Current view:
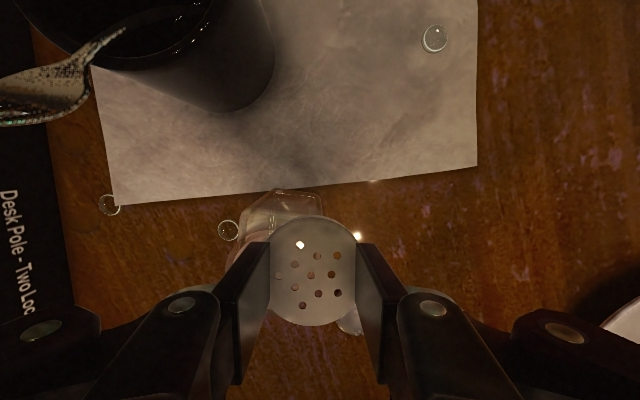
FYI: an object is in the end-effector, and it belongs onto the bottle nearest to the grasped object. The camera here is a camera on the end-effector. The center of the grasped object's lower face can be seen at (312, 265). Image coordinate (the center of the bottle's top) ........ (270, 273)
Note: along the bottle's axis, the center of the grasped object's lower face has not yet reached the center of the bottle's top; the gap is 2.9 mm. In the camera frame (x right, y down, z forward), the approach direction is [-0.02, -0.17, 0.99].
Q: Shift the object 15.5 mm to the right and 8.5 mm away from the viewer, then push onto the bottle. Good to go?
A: No. That move goes the wrong way. Swing the object's rear end 7° away from the viewer, pivoting on its leading end. Shift the object 15.5 mm to the left and 8.5 mm away from the viewer. Then push it straight on.
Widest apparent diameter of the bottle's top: 92 px
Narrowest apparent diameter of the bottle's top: 85 px
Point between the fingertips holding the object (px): (311, 265)
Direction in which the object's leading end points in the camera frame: [-0.02, -0.05, 1.00]
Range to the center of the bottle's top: 10.7 cm
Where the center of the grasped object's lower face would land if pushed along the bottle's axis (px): (312, 262)
